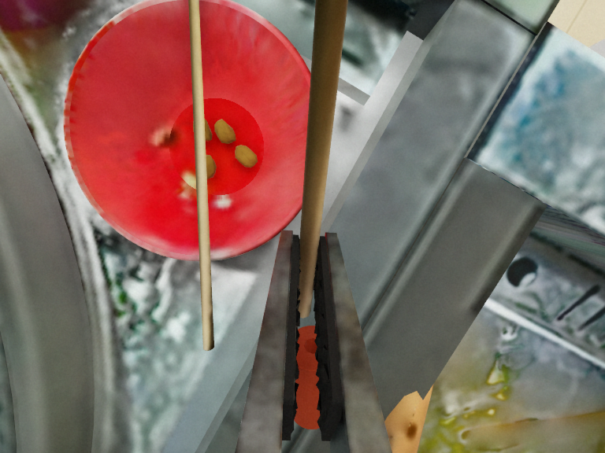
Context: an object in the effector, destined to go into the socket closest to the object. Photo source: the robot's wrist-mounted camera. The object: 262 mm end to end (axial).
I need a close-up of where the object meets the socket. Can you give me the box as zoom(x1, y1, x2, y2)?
zoom(260, 250, 410, 400)
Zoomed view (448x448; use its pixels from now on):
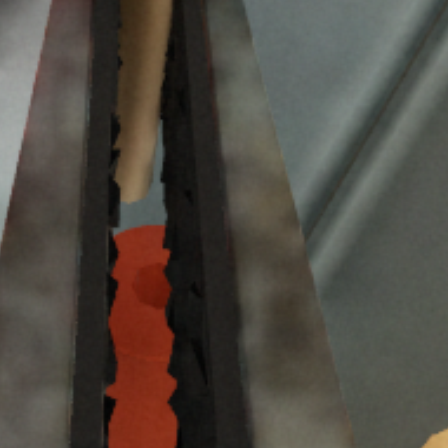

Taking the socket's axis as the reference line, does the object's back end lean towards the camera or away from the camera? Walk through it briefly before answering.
If it were straight, the object would be seen about 45° from end-on
It's seen about 34° from end-on
Its back end leans 45 - 34 = 11° towards the camera, so its leading end points away from the camera
Answer: Towards

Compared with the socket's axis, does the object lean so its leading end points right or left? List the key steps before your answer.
Leading end at [127, 187]
30 mm back along its center line: [141, 41]
If it were straight, that would be at [129, 11]
The difference has a component of 13.9 px right
At about 8.13 px/mm, that's 13.9 / 8.13 = 1.7 mm
Its back end leans asin(1.7 / 30) = 3° that way, so its leading end points left
Answer: Left

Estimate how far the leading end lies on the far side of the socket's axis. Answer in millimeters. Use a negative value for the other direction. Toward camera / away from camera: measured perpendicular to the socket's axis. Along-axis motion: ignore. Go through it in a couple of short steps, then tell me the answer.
Leading end at [127, 187], socket at [158, 285]
Gap along the axis ≈ 11.5 mm
Pushed straight in, it lands at [127, 243]
Its miss has a component of 40.4 px away from the camera
Scale that way ≈ 5.7 px/mm
Offset = 40.4 / 5.7 = 7.1 mm
Answer: 7.1

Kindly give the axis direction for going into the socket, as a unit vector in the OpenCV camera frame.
[0.00, 0.89, 0.45]

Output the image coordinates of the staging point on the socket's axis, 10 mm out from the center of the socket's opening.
[160, 235]
